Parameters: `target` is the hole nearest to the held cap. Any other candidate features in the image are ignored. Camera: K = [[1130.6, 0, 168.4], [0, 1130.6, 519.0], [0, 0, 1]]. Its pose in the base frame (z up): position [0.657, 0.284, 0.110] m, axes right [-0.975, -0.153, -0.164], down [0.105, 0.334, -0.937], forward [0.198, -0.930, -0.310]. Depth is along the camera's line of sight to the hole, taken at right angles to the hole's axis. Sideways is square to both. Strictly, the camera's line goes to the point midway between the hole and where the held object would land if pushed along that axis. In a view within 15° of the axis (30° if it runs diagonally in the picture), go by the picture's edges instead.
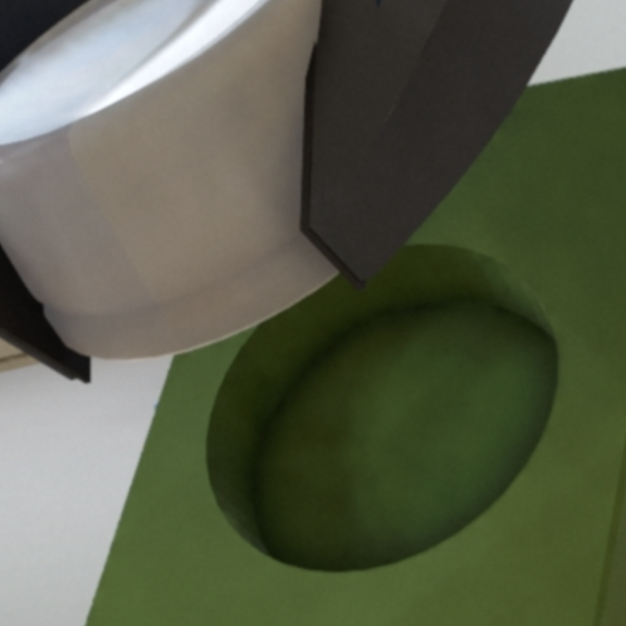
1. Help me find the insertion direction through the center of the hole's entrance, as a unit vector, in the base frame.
[-0.32, -0.63, -0.71]

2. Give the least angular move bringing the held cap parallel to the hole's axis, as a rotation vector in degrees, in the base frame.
[-16, 5, 3]

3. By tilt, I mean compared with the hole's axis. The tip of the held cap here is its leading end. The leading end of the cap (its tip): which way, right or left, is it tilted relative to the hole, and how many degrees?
Left, 9°

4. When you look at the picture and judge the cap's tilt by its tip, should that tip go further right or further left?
The tip should go further right.

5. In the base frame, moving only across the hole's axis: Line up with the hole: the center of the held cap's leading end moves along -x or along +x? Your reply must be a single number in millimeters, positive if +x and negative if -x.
0

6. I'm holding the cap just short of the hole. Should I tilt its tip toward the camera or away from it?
Away from the camera.

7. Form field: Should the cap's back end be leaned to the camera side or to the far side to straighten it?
The back end should be leaned 15° to the camera side.

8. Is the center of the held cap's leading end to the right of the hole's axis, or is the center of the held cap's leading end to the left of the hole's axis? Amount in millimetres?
1 mm right

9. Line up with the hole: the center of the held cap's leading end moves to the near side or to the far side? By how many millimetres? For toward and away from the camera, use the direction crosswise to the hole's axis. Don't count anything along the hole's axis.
0 mm

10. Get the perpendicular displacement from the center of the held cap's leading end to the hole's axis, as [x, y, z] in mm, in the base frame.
[0.5, 0.3, -0.5]
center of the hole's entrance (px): [367, 399]
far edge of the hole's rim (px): [287, 297]
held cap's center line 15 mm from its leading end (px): [161, 85]
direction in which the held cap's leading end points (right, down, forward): [0.48, 0.67, 0.57]
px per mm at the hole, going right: 8.6
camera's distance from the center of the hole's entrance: 13.7 cm
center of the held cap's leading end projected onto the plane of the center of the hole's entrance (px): [371, 394]
